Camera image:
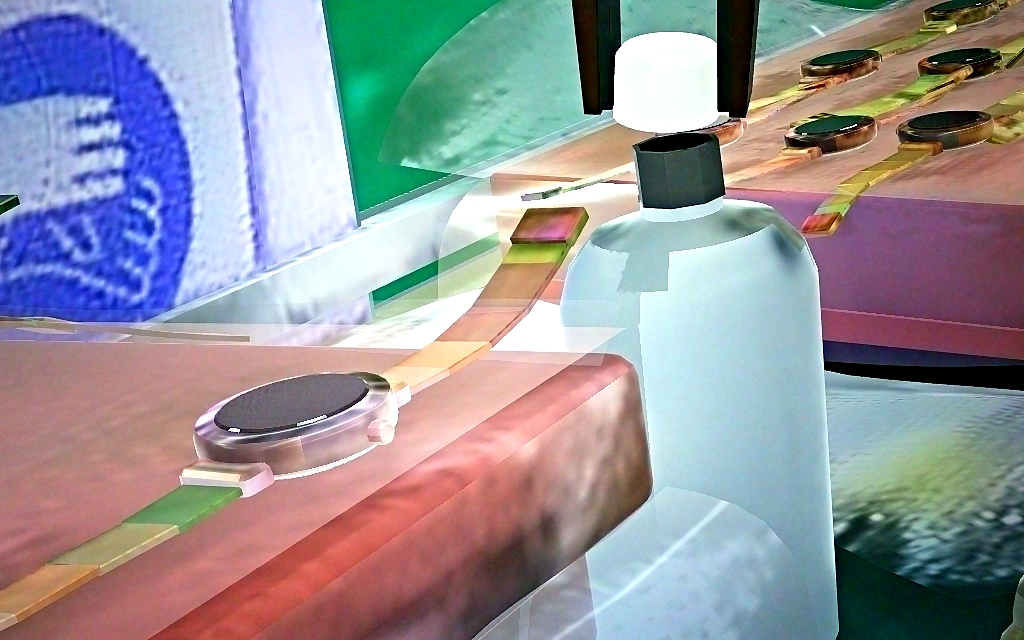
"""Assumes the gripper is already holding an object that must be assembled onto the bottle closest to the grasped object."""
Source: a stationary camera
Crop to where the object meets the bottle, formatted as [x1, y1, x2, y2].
[580, 0, 780, 200]
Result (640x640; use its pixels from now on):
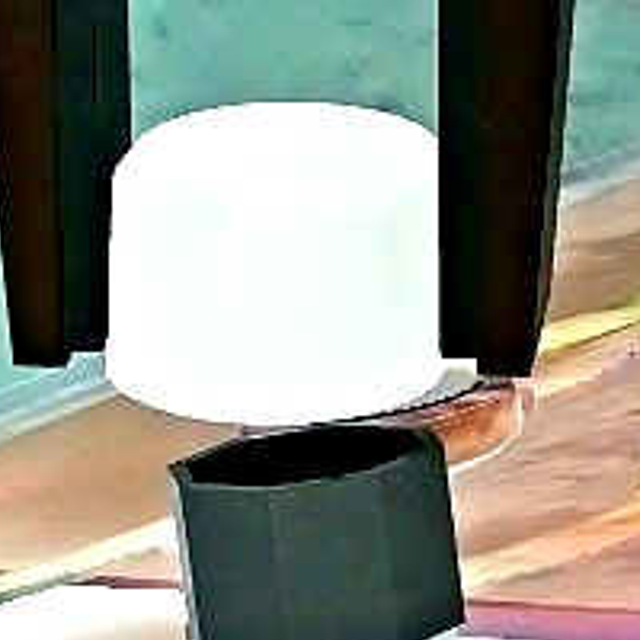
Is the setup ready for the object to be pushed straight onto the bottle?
No. Tilt the object's rear end 7° left and 9° away from the camera, pivoting on its leading end. Shift the object 1.2 mm right and 4.3 mm towards the camera. Then slide it straight on.
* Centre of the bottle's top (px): (302, 455)
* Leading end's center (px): (275, 364)
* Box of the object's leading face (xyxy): [106, 306, 445, 424]
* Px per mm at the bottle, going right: 12.2
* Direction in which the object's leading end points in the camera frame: [0.03, 0.90, 0.44]
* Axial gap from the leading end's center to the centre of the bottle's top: 7.0 mm
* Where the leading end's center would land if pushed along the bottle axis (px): (286, 447)
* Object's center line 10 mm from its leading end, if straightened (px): (259, 245)
